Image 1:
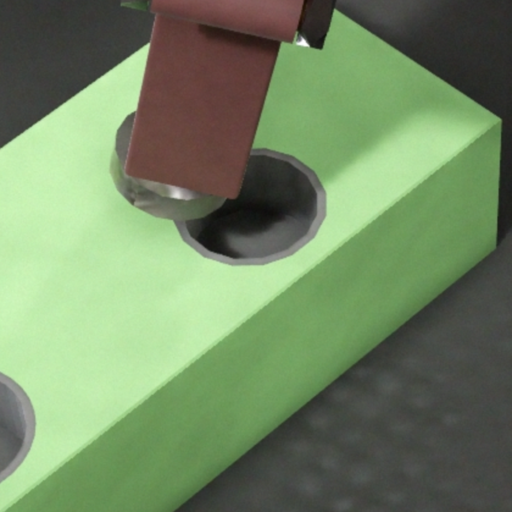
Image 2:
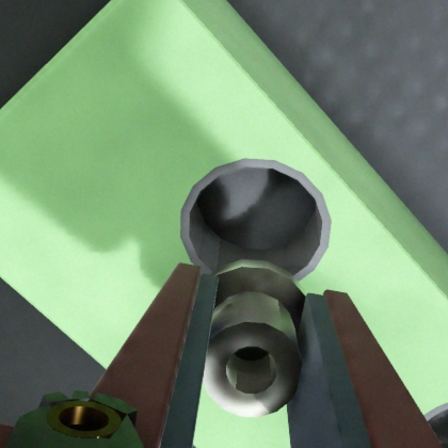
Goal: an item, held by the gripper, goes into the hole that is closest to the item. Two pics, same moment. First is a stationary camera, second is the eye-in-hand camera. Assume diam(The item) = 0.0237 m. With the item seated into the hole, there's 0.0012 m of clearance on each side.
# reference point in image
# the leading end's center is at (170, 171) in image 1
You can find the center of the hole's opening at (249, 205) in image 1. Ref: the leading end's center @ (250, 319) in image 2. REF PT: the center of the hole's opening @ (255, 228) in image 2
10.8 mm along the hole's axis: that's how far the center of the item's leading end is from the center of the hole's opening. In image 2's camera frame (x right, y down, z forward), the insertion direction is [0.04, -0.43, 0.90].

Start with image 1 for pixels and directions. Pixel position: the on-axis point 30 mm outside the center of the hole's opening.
(239, 98)
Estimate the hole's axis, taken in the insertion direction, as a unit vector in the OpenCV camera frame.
[0.13, 0.64, 0.76]
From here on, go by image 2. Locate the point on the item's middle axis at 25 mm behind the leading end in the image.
(250, 365)
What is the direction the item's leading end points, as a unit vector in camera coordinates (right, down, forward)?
[0.02, -0.16, 0.99]
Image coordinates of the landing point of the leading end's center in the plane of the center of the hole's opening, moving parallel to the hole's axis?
(251, 291)
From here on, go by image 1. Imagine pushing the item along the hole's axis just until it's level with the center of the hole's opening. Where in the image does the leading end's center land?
(175, 208)
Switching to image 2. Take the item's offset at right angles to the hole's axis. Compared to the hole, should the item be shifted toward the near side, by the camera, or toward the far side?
Toward the near side, 14 mm.
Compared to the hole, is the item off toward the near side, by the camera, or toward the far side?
Toward the far side, 14 mm.
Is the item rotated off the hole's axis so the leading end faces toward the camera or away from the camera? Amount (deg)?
away, 16 deg
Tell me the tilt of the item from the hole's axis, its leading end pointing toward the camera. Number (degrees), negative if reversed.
-16
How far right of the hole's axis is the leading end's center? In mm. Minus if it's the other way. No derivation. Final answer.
0
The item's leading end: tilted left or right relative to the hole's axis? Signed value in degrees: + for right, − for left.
-1
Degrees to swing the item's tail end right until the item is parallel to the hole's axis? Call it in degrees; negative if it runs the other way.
-1
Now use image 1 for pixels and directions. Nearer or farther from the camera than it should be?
farther
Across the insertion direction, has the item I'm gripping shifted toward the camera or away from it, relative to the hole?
It has shifted away from the camera.
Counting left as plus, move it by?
-14 mm
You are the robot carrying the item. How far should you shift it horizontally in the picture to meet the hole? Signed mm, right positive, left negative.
+14 mm
